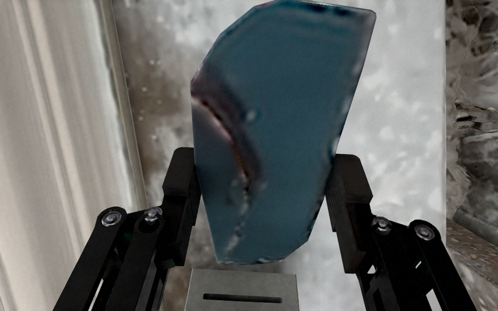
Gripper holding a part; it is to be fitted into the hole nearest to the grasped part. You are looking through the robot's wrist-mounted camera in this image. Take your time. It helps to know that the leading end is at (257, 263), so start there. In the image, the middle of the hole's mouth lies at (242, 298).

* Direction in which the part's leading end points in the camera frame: [-0.06, 0.76, 0.65]
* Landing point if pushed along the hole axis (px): (252, 292)
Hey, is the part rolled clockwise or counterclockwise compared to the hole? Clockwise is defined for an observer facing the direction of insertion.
Counterclockwise
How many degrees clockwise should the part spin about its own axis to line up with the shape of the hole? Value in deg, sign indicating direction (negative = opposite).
7
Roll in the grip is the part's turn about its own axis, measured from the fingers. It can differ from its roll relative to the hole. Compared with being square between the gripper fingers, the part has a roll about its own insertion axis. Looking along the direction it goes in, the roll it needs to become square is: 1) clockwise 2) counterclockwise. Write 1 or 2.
1
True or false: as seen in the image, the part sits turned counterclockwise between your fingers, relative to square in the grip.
True
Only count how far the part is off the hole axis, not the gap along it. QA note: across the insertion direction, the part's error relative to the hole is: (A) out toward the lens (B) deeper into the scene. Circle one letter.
B
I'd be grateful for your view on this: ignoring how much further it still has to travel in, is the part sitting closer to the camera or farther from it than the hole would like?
farther
